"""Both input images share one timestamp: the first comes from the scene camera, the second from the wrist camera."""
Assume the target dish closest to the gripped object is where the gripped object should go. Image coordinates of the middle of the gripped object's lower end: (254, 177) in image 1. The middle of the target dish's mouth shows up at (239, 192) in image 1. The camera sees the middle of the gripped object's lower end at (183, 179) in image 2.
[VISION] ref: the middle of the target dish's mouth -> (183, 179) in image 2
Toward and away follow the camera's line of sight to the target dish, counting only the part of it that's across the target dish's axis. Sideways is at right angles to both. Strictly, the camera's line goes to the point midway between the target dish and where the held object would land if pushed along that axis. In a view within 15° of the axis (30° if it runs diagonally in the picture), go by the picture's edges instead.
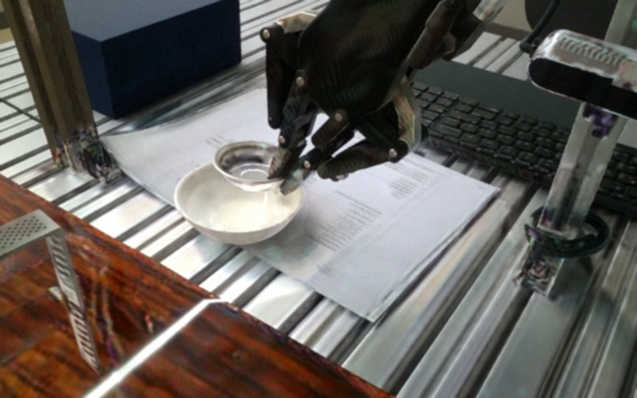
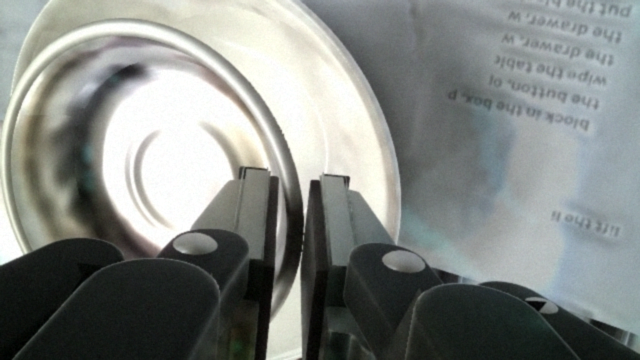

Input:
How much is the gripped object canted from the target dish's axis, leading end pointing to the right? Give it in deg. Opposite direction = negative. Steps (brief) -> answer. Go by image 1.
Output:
Leading end at (254, 177)
10 mm back along its center line: (255, 166)
If it were straight, that would be at (254, 166)
The difference has a component of 0.9 px to the right
At about 1.32 px/mm, that's 0.9 / 1.32 = 0.7 mm
Its back end leans asin(0.7 / 10) = 4° that way, so its leading end points to the left
Final answer: -4

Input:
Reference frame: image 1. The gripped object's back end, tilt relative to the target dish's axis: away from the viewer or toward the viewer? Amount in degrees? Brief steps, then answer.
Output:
Leading end at (254, 177)
10 mm back along its center line: (255, 166)
If it were straight, that would be at (254, 166)
The difference has a component of 0.4 px away from the viewer
At about 0.72 px/mm, that's 0.4 / 0.72 = 0.6 mm
Its back end leans asin(0.6 / 10) = 3° that way, so its leading end points toward the viewer
Final answer: 3° away
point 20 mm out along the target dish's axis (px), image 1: (238, 171)
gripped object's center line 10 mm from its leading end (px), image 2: (154, 193)
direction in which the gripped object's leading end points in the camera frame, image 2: [0.38, -0.26, 0.89]
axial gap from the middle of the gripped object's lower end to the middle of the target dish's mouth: 14.3 mm
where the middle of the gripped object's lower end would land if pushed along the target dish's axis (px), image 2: (221, 157)
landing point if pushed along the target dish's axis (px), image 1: (255, 192)
